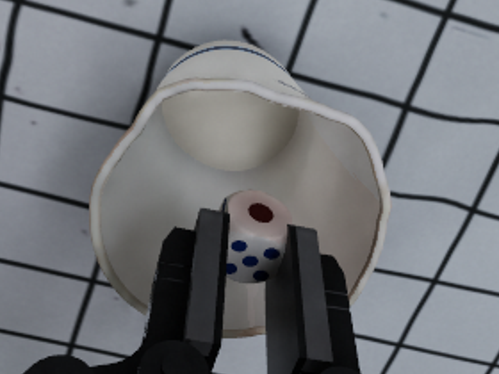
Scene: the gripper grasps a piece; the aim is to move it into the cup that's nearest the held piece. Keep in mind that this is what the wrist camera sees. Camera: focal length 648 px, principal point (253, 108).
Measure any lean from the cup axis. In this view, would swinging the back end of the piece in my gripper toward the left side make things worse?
Yes
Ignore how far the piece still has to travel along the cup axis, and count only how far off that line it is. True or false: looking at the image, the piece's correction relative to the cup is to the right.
False
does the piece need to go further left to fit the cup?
yes
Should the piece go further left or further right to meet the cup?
left
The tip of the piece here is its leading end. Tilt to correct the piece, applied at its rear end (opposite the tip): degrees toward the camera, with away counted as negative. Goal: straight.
10°
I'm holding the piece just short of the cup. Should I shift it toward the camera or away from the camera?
I should shift it away from the camera.
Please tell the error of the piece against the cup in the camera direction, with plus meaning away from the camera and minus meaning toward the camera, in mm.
-4.0 mm
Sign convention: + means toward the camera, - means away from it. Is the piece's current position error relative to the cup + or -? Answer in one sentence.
The error is +.
